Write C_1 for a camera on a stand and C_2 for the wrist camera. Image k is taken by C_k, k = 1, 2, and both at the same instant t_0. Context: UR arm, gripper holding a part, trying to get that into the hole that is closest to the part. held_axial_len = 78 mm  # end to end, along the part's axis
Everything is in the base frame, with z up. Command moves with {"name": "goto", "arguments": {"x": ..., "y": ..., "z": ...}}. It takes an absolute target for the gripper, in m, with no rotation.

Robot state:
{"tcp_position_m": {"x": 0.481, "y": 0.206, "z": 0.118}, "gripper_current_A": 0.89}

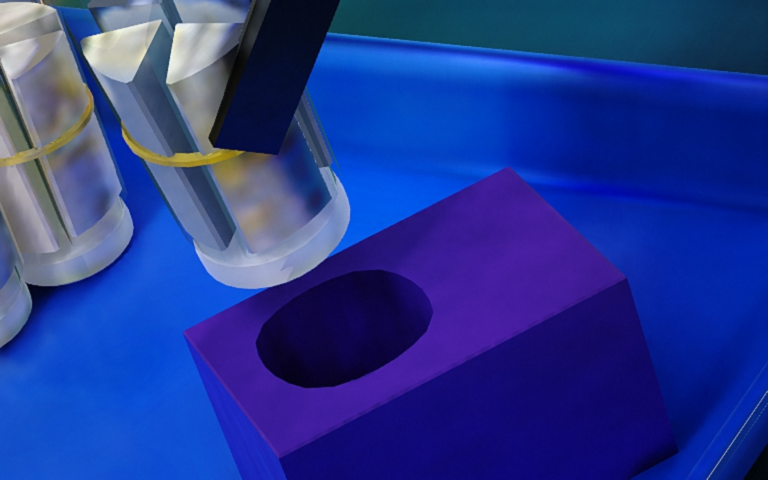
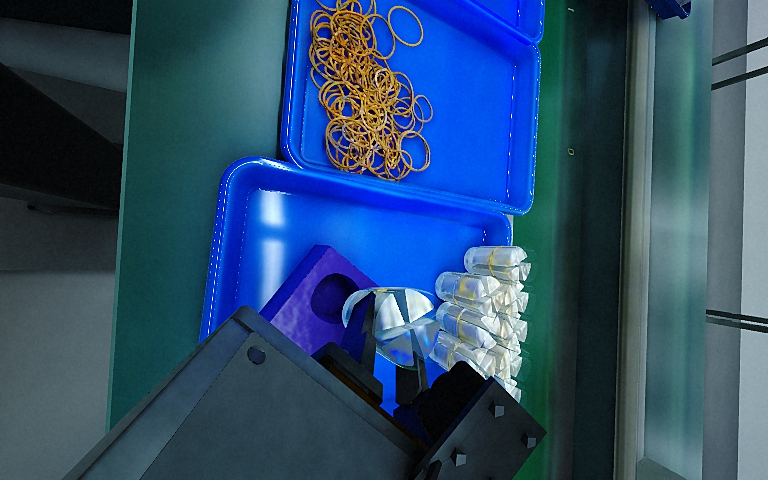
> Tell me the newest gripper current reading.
0.89 A
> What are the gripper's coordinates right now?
{"x": 0.481, "y": 0.206, "z": 0.118}
